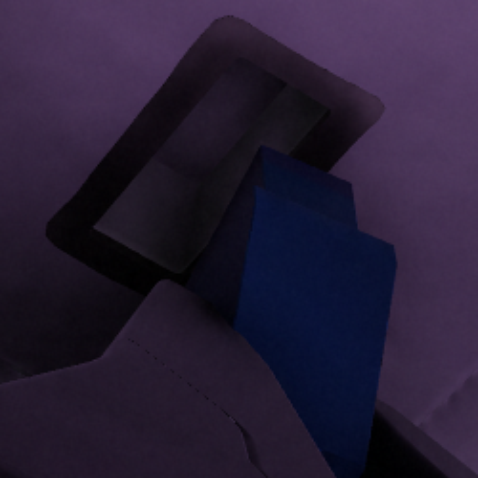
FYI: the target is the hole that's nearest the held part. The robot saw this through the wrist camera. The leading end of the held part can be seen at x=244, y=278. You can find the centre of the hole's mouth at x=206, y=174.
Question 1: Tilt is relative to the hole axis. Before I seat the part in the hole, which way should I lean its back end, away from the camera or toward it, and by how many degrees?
Away from the camera, by 14.1 degrees.
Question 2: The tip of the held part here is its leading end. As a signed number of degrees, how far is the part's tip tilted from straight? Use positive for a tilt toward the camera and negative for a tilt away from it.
-14.1°
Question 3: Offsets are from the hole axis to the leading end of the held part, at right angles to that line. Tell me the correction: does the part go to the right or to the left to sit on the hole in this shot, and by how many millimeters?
To the left, 3.8 millimeters
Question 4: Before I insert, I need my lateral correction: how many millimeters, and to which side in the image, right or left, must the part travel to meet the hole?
3.8 mm, left
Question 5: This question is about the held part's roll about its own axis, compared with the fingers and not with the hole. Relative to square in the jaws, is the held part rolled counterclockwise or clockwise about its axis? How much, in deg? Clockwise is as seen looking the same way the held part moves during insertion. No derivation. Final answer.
8.4 degrees counterclockwise
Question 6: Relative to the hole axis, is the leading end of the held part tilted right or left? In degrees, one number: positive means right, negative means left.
-6.0
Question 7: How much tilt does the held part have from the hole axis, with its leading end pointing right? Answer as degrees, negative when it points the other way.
-6.0
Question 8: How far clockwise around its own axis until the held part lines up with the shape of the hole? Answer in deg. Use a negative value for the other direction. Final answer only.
7.9
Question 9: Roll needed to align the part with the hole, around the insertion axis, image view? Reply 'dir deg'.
cw 7.9
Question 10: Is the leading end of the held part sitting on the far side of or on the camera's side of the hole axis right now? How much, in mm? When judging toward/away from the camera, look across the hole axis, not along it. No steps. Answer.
3.5 mm to the far side
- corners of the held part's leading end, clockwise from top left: x=261, y=144, x=353, y=183, x=229, y=405, x=139, y=370
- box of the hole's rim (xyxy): [84, 52, 335, 285]
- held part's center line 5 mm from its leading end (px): x=246, y=316
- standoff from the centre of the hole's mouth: 5.5 mm
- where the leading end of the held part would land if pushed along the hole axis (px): x=254, y=223
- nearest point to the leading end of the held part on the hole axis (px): x=195, y=228
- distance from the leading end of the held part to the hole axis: 5.1 mm
